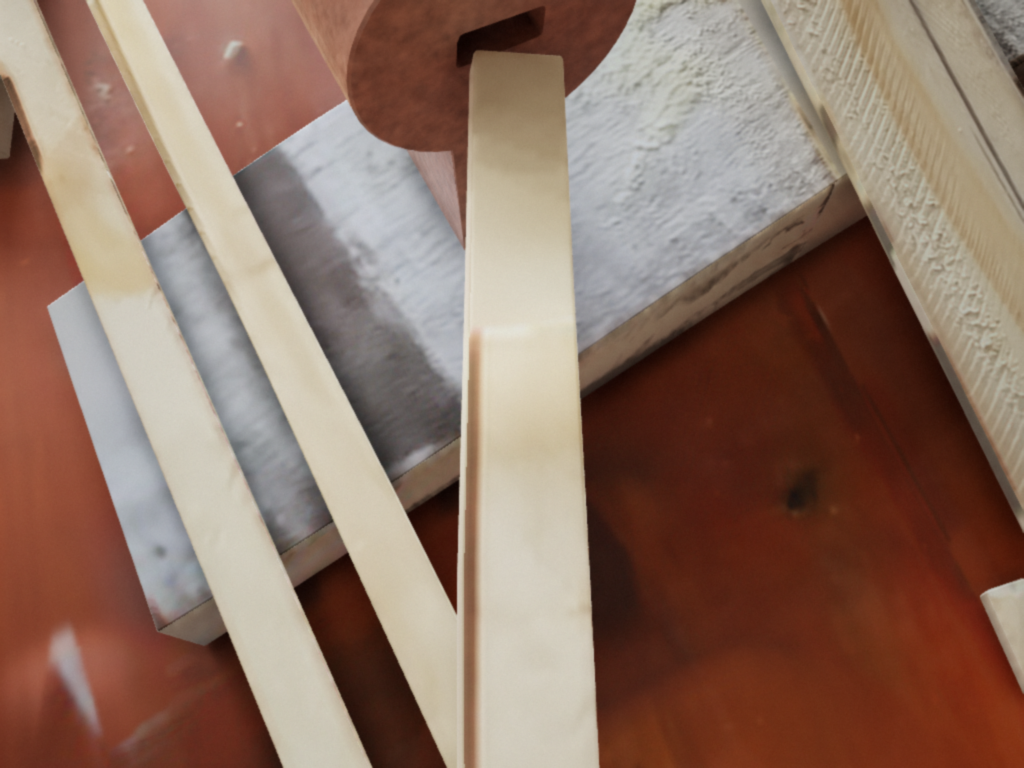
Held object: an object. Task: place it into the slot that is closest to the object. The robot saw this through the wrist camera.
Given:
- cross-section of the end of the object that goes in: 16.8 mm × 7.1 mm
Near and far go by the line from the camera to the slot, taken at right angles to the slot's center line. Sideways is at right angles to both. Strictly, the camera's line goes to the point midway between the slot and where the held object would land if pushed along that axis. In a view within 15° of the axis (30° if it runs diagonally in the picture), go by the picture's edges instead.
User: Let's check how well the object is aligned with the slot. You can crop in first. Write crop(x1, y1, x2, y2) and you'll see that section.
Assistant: crop(390, 0, 730, 340)
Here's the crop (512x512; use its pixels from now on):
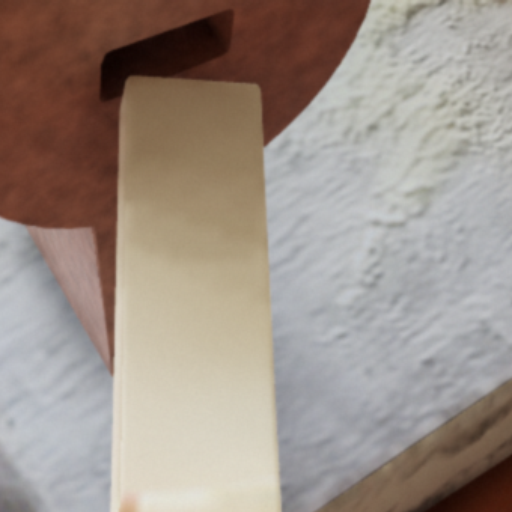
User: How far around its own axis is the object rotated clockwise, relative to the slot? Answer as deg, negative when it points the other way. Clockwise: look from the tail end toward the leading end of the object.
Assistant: 6
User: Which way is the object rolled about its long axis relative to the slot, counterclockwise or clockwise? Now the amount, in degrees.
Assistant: clockwise, 6 degrees
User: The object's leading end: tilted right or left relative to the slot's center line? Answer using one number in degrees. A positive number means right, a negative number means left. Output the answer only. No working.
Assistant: 24
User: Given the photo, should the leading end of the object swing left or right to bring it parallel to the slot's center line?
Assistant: left
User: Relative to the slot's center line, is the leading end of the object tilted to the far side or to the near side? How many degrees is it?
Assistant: far side, 12 degrees
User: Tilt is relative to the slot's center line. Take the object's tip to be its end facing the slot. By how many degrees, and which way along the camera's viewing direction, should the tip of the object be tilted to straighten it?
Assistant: 12° toward the camera
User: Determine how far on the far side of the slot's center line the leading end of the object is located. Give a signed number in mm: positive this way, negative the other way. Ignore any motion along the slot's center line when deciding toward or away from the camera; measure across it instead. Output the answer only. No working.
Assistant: -0.5
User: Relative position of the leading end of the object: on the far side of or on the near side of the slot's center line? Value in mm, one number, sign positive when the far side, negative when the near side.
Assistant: -0.5
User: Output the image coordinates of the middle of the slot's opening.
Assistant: (166, 55)
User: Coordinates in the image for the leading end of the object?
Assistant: (189, 93)
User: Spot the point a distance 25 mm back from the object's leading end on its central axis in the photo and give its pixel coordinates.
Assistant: (192, 261)
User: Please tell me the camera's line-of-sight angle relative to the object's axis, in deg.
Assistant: 48 degrees
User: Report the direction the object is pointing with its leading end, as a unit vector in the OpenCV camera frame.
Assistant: [-0.01, -0.90, 0.44]
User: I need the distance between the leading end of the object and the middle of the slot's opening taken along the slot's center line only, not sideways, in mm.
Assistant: 6.7 mm
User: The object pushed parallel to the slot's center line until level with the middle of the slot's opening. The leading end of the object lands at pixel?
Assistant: (164, 54)
